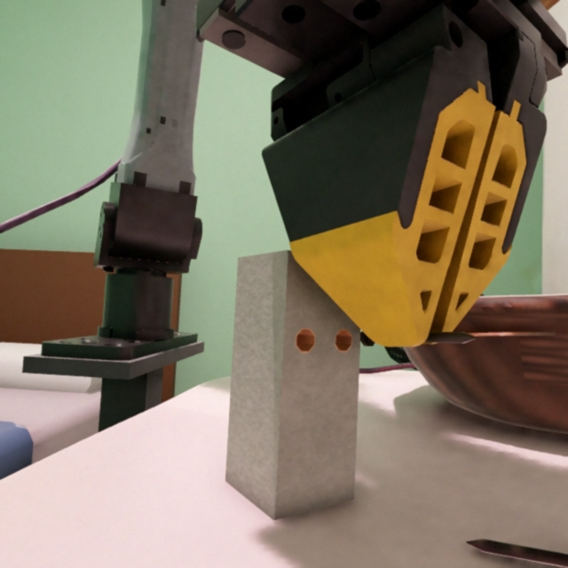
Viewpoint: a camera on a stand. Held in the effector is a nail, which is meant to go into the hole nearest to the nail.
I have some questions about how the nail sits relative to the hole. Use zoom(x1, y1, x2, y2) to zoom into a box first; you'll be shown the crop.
zoom(310, 280, 460, 430)
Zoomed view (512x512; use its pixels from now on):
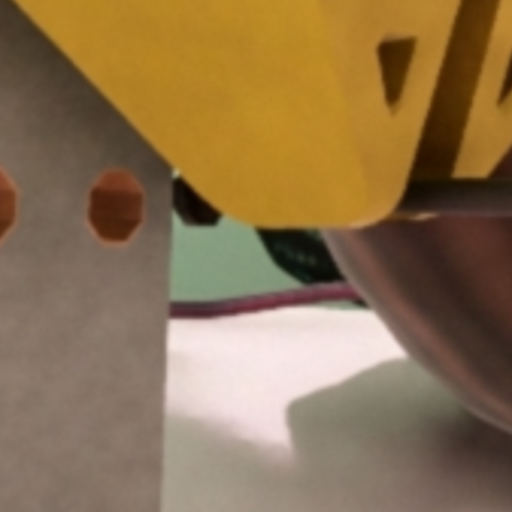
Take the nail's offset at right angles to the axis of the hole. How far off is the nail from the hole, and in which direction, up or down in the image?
1.9 mm up
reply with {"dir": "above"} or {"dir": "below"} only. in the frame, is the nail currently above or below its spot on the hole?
{"dir": "above"}
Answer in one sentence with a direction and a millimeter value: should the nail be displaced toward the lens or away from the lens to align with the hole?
It should be displaced 2.5 mm toward the lens.
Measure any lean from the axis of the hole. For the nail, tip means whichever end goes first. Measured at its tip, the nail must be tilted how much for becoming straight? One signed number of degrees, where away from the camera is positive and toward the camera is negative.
+5.0°
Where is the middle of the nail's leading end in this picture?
(193, 195)
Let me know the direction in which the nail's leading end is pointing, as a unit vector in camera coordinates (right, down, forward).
[-0.63, 0.09, 0.77]
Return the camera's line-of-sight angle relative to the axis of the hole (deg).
41.6 degrees
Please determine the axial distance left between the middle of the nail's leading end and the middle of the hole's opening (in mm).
7.3 mm
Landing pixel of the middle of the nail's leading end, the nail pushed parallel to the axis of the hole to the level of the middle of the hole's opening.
(138, 188)
